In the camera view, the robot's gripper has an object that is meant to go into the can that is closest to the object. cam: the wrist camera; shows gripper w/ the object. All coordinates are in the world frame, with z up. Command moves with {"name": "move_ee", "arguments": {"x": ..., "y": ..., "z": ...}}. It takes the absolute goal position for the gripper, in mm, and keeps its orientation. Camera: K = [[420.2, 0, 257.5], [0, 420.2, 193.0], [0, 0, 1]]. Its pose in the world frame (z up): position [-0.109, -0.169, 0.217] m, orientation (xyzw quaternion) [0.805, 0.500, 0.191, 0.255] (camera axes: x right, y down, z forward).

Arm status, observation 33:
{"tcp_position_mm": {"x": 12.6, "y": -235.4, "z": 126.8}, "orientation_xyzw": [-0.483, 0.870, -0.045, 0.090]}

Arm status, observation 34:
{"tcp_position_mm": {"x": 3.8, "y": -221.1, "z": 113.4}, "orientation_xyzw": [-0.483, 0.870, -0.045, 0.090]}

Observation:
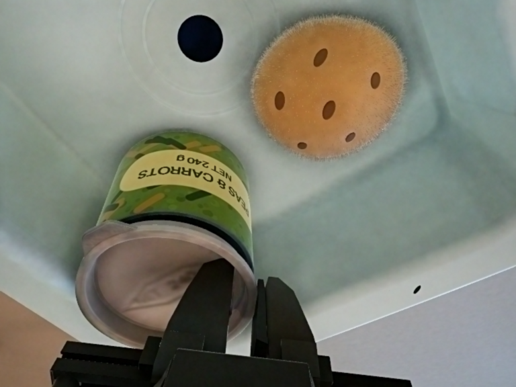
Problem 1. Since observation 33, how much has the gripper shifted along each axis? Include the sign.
{"x": -8.8, "y": 14.3, "z": -13.4}
